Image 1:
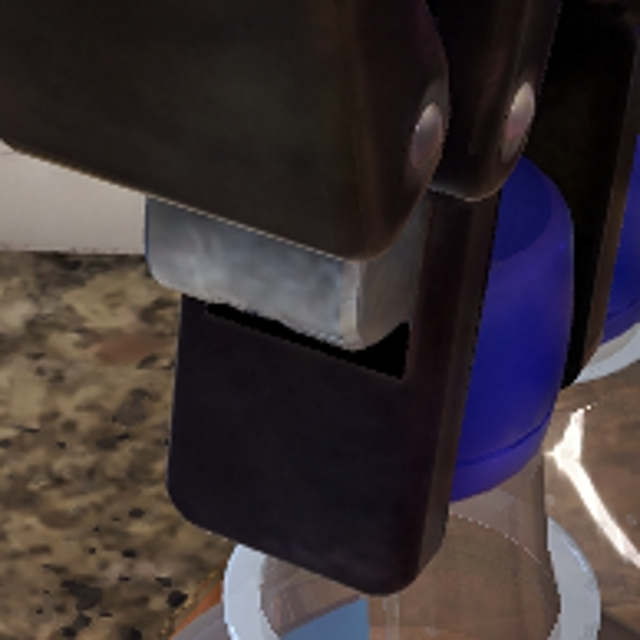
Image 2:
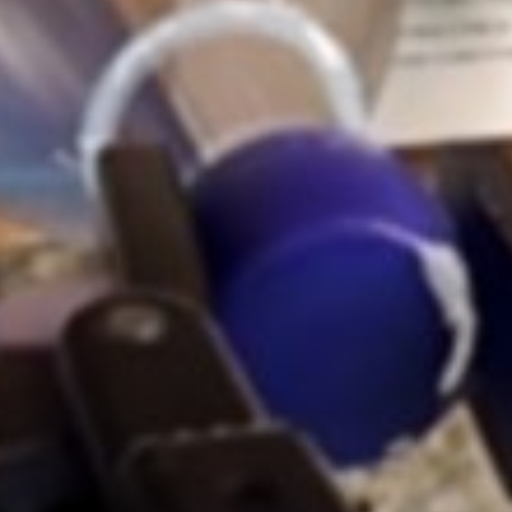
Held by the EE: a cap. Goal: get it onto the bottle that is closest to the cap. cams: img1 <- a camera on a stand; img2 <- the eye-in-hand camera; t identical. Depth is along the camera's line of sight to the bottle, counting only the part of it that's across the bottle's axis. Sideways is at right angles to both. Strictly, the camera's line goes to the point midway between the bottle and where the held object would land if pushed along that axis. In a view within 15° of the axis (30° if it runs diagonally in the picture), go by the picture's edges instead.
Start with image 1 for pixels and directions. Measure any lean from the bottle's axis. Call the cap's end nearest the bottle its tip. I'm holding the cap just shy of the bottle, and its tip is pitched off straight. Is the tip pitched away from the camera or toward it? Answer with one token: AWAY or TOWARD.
TOWARD
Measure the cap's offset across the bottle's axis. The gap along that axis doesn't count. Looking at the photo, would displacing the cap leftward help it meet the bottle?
No
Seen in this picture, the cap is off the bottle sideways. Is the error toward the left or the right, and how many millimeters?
Toward the left, 2.9 mm
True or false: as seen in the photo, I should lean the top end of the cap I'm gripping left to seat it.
True
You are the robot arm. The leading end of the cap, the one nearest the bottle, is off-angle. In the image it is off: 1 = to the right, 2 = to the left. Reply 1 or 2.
2
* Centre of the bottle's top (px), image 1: (403, 440)
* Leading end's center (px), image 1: (368, 404)
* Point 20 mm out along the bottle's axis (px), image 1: (398, 256)
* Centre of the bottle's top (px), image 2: (271, 214)
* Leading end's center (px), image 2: (297, 254)
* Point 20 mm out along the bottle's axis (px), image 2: (332, 316)
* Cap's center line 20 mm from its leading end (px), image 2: (338, 348)
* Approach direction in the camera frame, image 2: [-0.16, -0.45, 0.88]
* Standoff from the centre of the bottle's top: 4.5 mm
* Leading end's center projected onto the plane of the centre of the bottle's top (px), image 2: (284, 233)
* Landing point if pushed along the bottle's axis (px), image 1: (369, 444)
